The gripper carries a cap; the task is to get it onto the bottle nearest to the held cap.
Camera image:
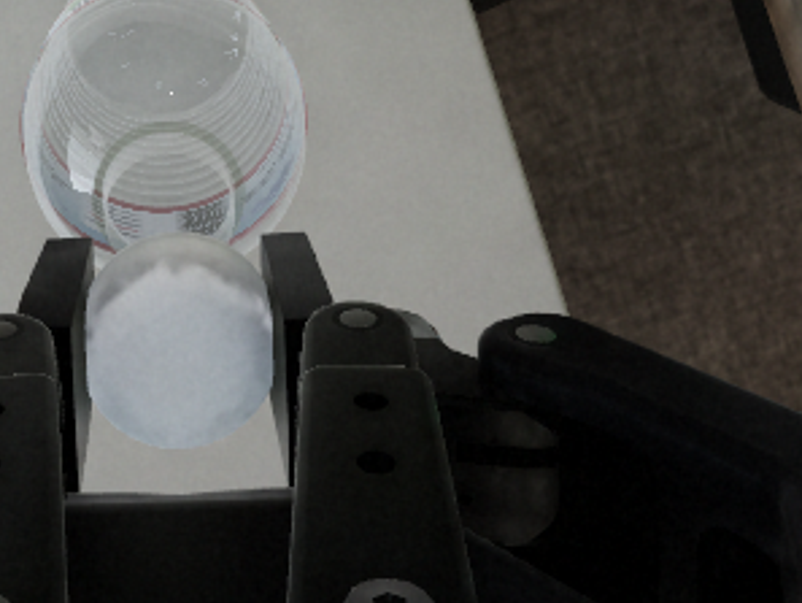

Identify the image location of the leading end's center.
x=178, y=324
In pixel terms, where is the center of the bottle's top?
x=169, y=216
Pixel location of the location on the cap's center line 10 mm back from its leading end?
x=179, y=352
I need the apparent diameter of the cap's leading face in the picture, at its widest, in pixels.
193
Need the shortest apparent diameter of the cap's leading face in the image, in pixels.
185
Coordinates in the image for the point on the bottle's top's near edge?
x=165, y=152
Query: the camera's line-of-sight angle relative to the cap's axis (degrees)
22.0
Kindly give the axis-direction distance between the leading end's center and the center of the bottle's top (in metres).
0.0265
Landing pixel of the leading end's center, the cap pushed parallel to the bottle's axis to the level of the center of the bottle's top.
x=173, y=253
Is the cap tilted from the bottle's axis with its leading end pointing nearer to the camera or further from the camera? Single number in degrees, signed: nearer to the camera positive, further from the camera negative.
-3.9
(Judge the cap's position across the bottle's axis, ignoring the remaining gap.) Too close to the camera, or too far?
Too far.
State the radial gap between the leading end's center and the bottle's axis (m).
0.0067
